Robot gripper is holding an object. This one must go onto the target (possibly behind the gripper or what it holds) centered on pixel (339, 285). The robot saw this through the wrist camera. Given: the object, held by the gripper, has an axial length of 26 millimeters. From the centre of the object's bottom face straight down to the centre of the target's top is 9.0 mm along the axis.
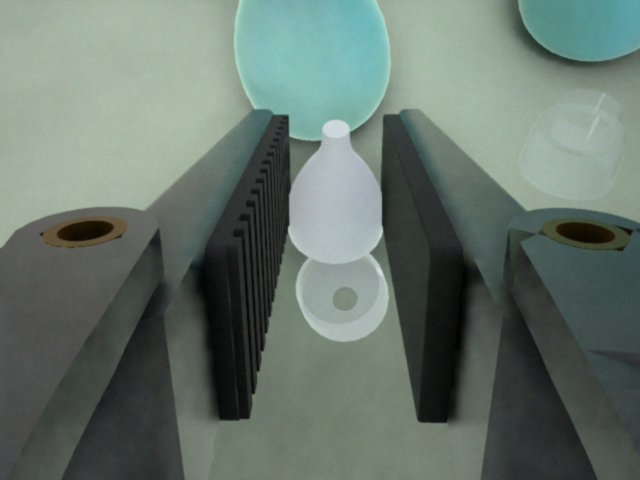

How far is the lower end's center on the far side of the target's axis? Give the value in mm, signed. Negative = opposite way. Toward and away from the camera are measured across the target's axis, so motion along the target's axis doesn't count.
9.4

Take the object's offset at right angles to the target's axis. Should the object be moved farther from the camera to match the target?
No

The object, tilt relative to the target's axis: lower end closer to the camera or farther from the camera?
Closer

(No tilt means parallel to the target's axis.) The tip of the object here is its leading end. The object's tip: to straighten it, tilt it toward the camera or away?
Away, by 14°.

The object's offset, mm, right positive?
3.3 mm

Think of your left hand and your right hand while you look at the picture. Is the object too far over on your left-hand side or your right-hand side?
It's too far over on the right-hand side.

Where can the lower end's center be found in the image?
(335, 225)

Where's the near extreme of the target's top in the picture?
(353, 327)

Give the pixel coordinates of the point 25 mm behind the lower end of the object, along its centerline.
(336, 133)

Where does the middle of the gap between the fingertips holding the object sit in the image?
(335, 168)

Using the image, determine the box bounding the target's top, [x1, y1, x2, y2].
[295, 243, 384, 329]

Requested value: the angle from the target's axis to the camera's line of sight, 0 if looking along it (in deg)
18 degrees

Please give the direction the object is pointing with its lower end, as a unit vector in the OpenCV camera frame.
[0.01, 0.61, 0.79]

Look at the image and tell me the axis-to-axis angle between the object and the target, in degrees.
18 degrees
